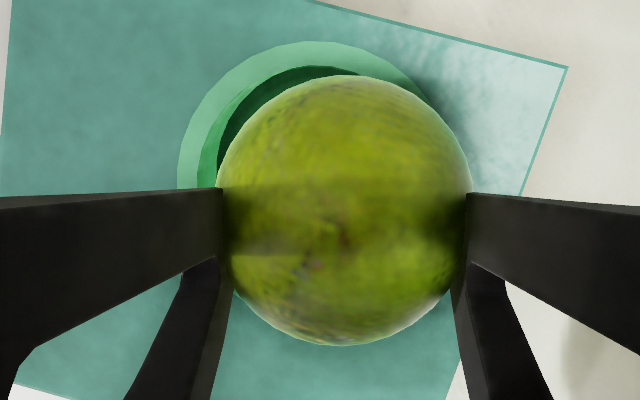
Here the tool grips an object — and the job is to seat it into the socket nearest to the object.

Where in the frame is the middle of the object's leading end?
(342, 210)

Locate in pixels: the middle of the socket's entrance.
(311, 190)

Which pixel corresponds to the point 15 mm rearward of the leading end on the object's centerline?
(337, 232)

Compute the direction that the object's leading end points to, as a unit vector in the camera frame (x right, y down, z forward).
[0.09, -0.20, 0.98]

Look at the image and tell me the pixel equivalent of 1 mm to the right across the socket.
5.2

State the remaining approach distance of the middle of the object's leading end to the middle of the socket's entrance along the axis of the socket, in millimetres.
9.1 mm

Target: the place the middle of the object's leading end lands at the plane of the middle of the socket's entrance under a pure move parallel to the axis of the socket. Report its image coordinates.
(344, 197)

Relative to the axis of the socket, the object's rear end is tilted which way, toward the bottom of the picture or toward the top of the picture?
up

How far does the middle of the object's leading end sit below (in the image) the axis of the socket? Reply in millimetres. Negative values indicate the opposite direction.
1.1

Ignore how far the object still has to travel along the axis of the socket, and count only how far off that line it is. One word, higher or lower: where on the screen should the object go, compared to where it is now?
higher

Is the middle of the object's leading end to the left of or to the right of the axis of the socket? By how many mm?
right, 6.3 mm

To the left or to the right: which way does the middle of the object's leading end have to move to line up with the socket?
left
